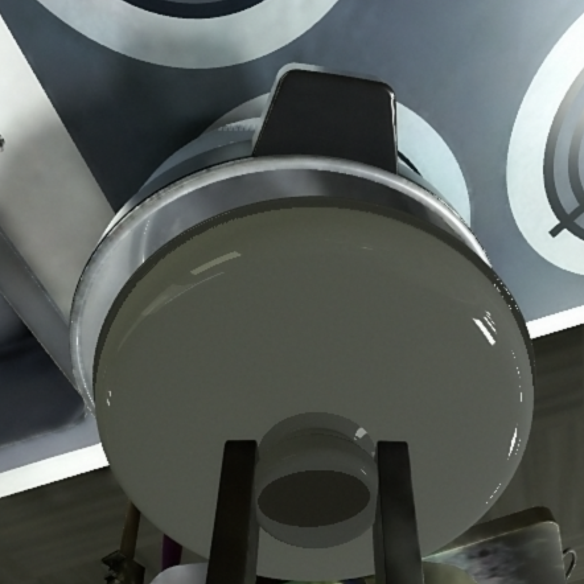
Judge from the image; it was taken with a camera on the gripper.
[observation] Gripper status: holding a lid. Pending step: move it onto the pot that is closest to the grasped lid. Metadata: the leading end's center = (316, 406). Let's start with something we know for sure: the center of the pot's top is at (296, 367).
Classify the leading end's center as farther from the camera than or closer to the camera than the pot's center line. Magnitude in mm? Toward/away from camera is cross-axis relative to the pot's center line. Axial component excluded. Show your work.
Leading end at (316, 406), pot at (296, 367)
Gap along the axis ≈ 10.9 mm
Pushed straight on, it lands at (313, 380)
Its miss has a component of 14.6 px farther from the camera
Scale that way ≈ 2.57 px/mm
Offset = 14.6 / 2.57 = 5.7 mm
Answer: farther, 5.7 mm

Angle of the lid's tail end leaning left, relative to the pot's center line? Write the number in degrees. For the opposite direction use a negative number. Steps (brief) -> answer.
Leading end at (316, 406)
30 mm back along its center line: (316, 487)
If it were straight, that would be at (328, 497)
The difference has a component of 11.3 px left
At about 4.33 px/mm, that's 11.3 / 4.33 = 2.6 mm
Its tail end leans asin(2.6 / 30) = 5° that way, so its leading end points right
Answer: 5

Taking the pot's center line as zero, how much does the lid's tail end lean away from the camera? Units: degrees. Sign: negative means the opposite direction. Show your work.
Leading end at (316, 406)
30 mm back along its center line: (316, 487)
If it were straight, that would be at (328, 497)
The difference has a component of 10.2 px closer to the camera
At about 2.74 px/mm, that's 10.2 / 2.74 = 3.7 mm
Its tail end leans asin(3.7 / 30) = 7° that way, so its leading end points farther from the camera
Answer: -7
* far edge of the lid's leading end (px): (330, 552)
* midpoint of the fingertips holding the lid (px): (316, 459)
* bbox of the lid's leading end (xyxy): [97, 194, 532, 553]
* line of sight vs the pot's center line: 40°
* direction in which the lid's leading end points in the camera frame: [-0.02, -0.44, 0.90]
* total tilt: 9°
